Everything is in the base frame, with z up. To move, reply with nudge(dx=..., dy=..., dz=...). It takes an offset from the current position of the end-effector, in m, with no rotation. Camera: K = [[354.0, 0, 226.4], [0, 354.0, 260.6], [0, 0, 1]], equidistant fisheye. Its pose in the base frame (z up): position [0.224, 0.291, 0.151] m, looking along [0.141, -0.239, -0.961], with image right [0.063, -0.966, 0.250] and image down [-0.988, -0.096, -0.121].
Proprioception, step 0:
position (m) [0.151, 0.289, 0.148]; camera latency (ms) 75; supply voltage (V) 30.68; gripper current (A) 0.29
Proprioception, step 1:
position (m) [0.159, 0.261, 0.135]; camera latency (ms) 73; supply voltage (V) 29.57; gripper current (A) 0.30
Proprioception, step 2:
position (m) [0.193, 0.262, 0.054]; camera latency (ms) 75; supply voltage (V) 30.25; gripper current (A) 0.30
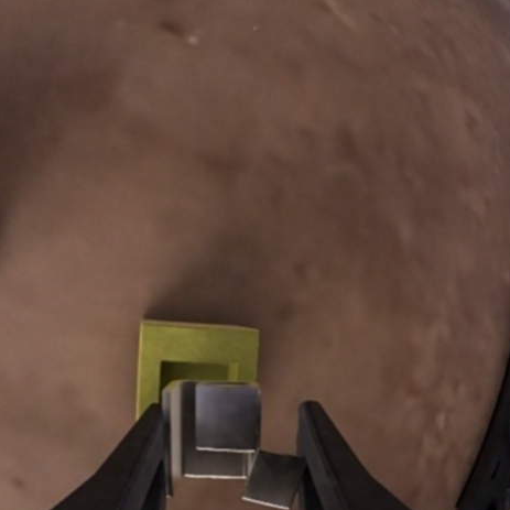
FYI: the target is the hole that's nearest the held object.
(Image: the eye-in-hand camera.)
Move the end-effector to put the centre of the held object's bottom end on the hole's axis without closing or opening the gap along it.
nudge(dx=0.003, dy=0.003, dz=0.000)
